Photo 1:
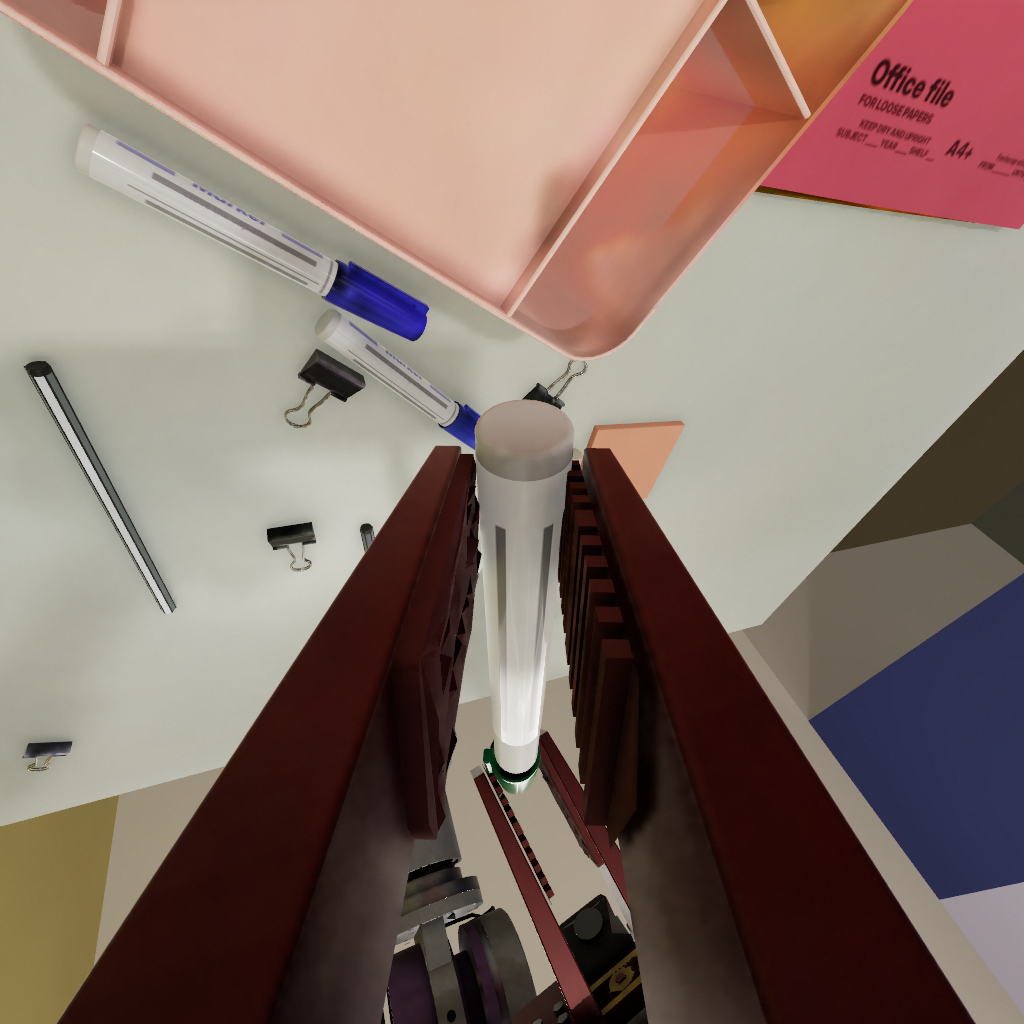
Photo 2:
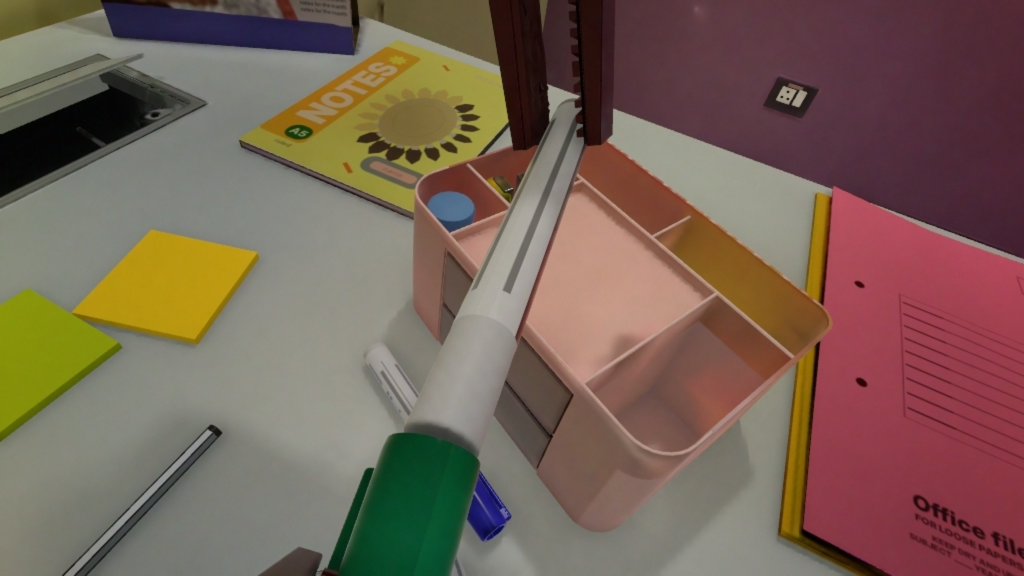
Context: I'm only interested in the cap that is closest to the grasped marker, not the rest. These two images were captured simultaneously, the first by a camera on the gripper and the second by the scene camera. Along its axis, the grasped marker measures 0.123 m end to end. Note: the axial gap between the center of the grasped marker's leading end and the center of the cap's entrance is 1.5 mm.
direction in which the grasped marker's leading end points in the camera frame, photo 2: [-0.27, 0.67, -0.69]
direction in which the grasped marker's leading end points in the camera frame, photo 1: [0.00, 0.70, 0.72]
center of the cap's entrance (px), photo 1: (514, 753)
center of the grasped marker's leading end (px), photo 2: (439, 446)
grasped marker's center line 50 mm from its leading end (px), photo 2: (517, 256)
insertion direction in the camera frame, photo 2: [-0.21, 0.78, -0.59]
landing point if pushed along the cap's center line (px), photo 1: (516, 752)
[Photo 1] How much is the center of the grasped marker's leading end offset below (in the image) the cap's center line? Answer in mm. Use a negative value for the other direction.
-0.5
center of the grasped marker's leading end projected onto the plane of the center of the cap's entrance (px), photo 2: (436, 455)
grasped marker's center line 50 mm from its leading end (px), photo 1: (517, 677)
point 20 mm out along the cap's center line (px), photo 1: (513, 741)
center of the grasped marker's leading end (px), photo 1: (515, 751)
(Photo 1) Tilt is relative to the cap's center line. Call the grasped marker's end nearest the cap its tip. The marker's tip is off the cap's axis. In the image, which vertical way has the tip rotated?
Down
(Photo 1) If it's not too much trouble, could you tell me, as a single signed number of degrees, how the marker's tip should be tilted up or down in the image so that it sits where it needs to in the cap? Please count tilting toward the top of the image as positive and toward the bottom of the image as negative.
+9.0°
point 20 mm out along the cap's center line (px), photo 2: (466, 349)
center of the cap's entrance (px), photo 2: (433, 453)
